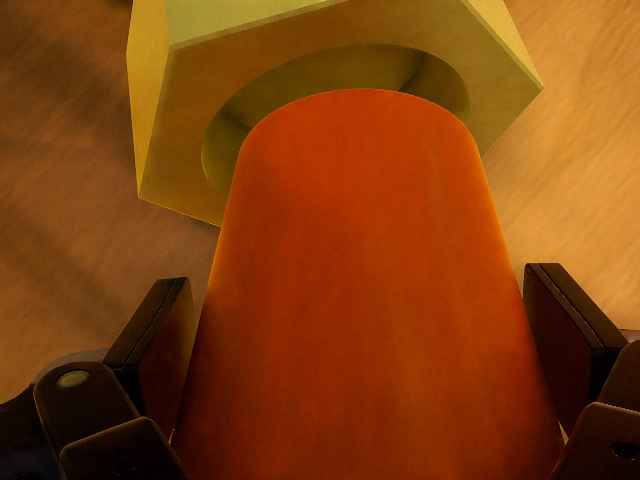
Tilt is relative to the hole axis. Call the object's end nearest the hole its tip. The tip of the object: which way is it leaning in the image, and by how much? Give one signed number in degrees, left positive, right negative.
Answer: -12°

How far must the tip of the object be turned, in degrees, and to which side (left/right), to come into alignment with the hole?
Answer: 12 degrees, left

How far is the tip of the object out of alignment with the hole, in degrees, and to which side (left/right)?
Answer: 12 degrees, right

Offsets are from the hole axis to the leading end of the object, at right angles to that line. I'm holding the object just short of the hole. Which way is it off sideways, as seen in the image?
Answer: Right.

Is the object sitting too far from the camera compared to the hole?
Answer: No

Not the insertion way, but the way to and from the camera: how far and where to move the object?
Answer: 4 mm farther from the camera

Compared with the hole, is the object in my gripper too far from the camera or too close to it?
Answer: It's too close to the camera.
